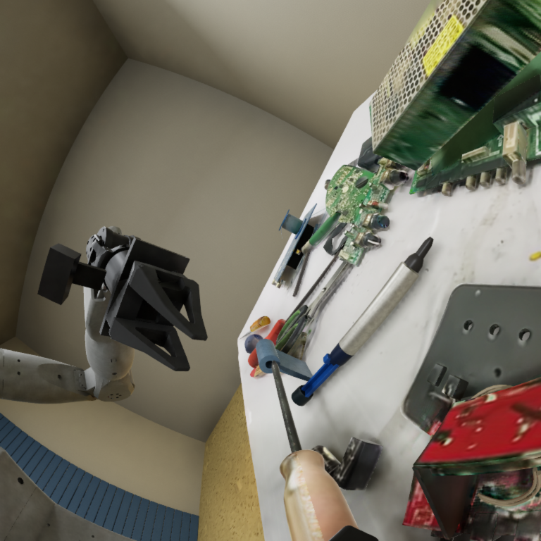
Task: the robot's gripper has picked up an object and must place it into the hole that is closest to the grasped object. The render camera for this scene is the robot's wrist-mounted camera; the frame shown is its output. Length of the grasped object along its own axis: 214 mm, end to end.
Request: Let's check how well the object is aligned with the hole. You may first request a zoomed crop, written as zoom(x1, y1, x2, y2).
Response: zoom(230, 330, 330, 430)
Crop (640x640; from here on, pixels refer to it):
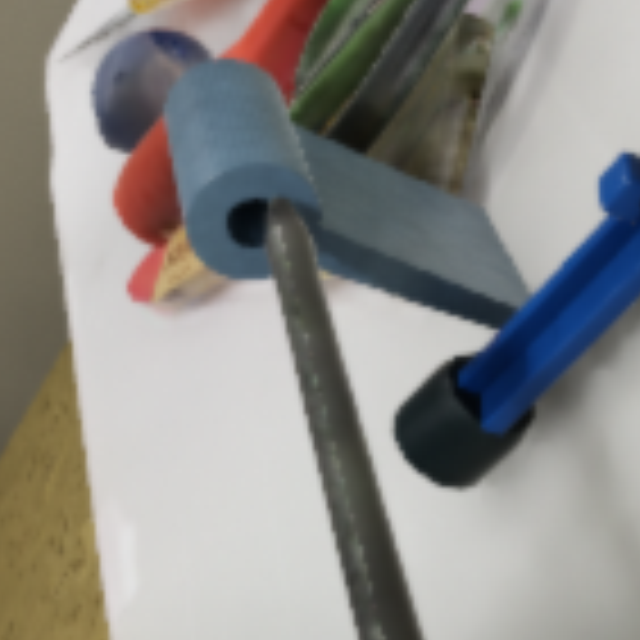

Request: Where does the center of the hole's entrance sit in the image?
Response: [254, 223]

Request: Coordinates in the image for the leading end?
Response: [279, 205]

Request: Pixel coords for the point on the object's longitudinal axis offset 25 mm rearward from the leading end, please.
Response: [303, 288]

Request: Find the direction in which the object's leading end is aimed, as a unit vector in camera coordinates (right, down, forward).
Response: [-0.11, -0.12, 0.99]

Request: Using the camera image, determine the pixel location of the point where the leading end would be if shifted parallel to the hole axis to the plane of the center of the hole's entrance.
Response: [278, 204]

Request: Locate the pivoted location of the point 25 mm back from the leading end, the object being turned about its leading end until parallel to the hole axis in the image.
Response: [305, 290]

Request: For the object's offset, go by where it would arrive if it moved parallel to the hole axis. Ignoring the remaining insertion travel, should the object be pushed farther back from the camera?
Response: Yes.

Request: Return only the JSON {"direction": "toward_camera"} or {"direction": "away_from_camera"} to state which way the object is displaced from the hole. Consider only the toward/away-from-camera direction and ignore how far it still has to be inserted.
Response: {"direction": "toward_camera"}
